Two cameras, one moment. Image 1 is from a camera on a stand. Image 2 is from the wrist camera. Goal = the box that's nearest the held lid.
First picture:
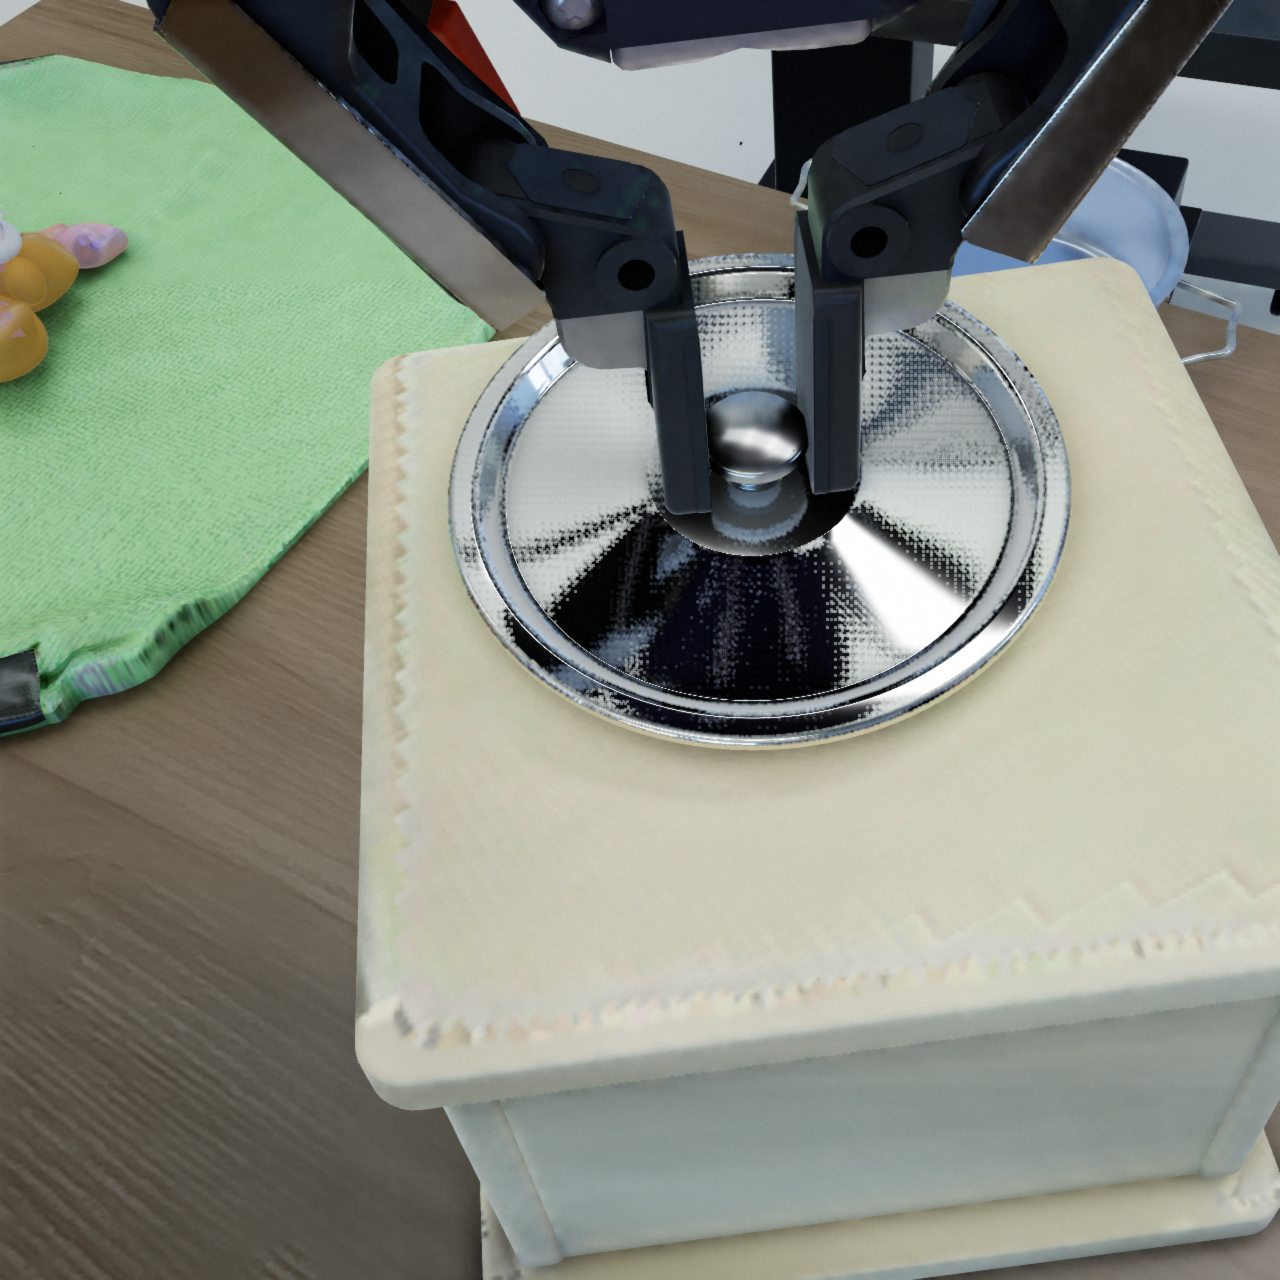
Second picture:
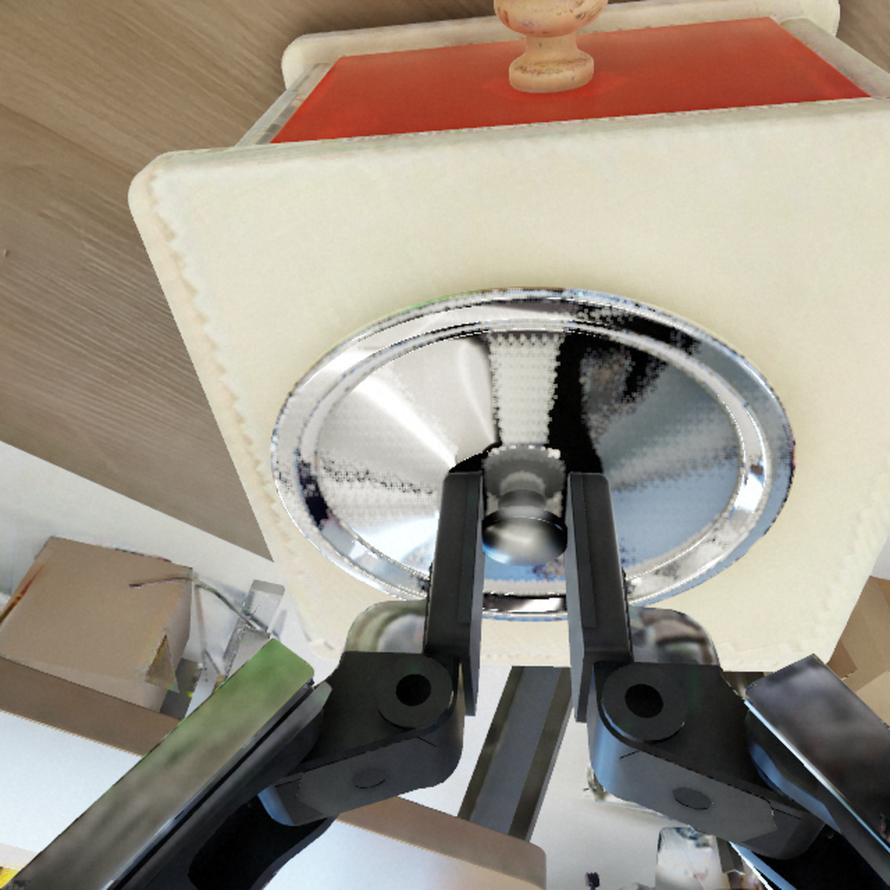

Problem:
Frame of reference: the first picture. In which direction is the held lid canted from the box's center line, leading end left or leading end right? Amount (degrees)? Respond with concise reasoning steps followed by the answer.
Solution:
Leading end at (754, 485)
10 mm back along its center line: (753, 445)
If it were straight, that would be at (751, 440)
The difference has a component of 1.2 px right
At about 6.43 px/mm, that's 1.2 / 6.43 = 0.2 mm
Its rear end leans asin(0.2 / 10) = 1° that way, so its leading end points left
Final answer: 1 degree left

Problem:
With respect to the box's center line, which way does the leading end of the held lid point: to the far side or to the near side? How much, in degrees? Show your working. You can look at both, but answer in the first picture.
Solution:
Leading end at (754, 485)
10 mm back along its center line: (753, 445)
If it were straight, that would be at (751, 440)
The difference has a component of 5.2 px to the near side
At about 4.44 px/mm, that's 5.2 / 4.44 = 1.2 mm
Its rear end leans asin(1.2 / 10) = 7° that way, so its leading end points to the far side
Final answer: 7 degrees to the far side

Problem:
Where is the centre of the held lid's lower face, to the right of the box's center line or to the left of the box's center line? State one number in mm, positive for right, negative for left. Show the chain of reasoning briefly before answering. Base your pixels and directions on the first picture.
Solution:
Leading end at (754, 485), box at (813, 590)
Gap along the axis ≈ 12.9 mm
Pushed straight on, it lands at (757, 540)
Its miss has a component of 54.5 px left
Scale that way ≈ 6.08 px/mm
Offset = 54.5 / 6.08 = 9.0 mm
Final answer: -9.0

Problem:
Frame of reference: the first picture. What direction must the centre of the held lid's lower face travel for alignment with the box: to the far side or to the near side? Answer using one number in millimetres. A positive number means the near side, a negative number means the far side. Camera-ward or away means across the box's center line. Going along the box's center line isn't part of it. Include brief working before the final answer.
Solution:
The first picture: leading end at (754, 485), box at (813, 590)
The second picture: leading end at (522, 487), box at (557, 486)
Let g be the gap along the axis, d the offset away from the first picture's camera, and s the offset to the right in the first picture
s ≈ -9.0 mm
In the first picture it looks 17.1 mm out along the axis: 0.66 g + 0.75 d + 0.02 s = 17.1
In the second picture it looks -0.2 mm out along the axis: 0.71 g - 0.7 d + 0.12 s = -0.2
Solving: g = 12.8 mm, d = 11.8 mm
Final answer: 11.8
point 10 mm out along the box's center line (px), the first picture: (813, 548)
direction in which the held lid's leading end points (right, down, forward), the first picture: [0.08, 0.54, 0.84]
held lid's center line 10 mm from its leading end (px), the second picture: (522, 528)
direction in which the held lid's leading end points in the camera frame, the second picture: [0.07, -0.75, 0.66]
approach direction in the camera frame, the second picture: [0.09, -0.66, 0.74]
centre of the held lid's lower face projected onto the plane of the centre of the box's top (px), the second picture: (522, 444)

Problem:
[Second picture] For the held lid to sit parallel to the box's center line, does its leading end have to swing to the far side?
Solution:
yes

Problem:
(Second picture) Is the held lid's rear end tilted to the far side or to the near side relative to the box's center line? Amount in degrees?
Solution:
7 degrees to the far side
